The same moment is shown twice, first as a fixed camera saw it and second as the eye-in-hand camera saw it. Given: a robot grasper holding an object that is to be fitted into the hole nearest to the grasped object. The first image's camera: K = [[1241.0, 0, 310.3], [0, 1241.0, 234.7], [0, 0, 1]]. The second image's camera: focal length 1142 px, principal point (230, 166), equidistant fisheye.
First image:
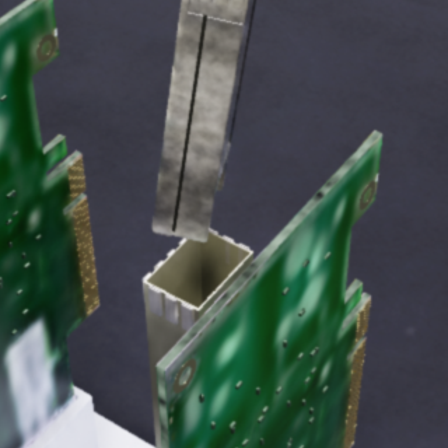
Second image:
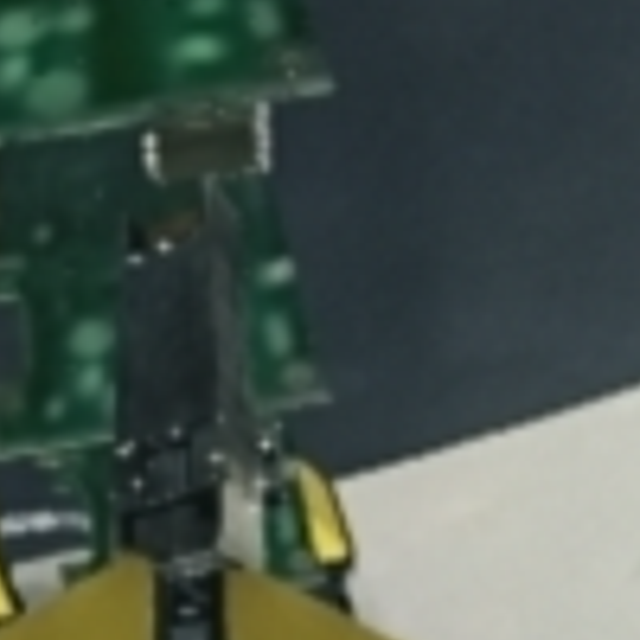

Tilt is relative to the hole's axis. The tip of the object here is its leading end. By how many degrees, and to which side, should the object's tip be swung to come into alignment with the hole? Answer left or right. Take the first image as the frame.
8 degrees, right
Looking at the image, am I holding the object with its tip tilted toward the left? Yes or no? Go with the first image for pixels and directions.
Yes
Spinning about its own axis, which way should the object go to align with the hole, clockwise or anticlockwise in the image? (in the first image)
It should go clockwise.
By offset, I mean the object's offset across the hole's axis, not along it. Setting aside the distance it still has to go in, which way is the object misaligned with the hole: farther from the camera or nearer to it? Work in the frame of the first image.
Farther
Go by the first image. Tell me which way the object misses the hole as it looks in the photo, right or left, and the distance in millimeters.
Left, 1.5 millimeters
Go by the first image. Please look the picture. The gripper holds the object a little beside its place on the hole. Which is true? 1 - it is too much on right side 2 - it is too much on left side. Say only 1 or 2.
2
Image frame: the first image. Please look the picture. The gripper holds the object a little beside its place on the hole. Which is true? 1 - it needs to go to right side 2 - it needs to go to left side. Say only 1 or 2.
1
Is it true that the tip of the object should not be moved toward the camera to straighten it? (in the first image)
Yes
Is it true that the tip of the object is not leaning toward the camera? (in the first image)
No
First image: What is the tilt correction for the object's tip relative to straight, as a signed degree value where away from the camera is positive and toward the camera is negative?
+2°
